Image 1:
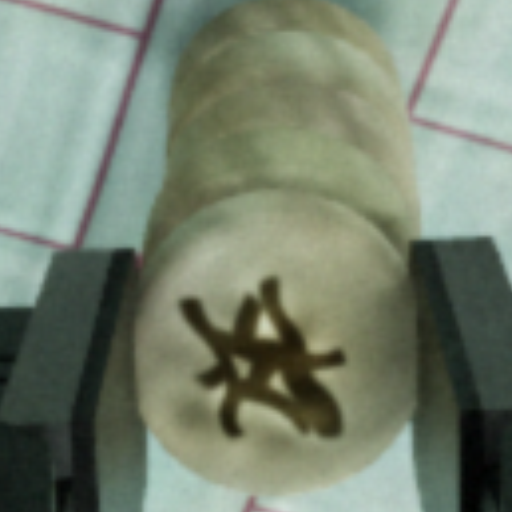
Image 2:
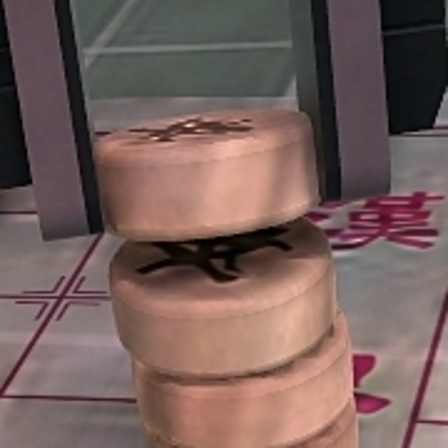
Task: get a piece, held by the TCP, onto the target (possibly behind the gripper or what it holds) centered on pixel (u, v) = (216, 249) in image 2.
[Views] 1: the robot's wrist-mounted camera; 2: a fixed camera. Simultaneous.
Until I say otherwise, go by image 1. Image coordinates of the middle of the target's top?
(278, 294)

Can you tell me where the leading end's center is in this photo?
(275, 323)

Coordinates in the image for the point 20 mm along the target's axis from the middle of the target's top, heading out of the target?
(278, 430)

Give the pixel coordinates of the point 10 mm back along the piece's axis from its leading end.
(276, 361)

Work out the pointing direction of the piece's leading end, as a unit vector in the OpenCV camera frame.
[0.01, -0.22, 0.98]

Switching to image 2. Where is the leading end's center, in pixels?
(210, 216)

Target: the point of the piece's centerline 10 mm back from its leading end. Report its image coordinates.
(199, 127)

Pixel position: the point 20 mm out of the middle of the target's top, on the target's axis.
(195, 86)

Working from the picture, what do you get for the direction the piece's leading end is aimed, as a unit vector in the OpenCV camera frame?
[0.16, 0.96, 0.25]

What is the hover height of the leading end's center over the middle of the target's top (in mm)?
4 mm

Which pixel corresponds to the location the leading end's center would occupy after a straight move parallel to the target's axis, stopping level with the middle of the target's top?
(214, 251)

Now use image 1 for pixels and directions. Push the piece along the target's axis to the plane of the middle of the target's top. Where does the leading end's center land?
(275, 296)

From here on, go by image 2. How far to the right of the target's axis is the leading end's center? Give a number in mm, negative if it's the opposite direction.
0

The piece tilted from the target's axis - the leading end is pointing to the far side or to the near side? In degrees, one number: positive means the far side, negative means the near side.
-15.5

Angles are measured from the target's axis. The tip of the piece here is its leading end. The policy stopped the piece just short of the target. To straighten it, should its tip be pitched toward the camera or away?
Its tip should be pitched away from the camera.

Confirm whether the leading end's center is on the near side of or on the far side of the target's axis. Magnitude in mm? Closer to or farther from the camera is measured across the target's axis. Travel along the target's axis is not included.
0 mm

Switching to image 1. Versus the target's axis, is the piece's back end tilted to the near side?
yes

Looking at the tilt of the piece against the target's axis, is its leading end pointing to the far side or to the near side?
far side
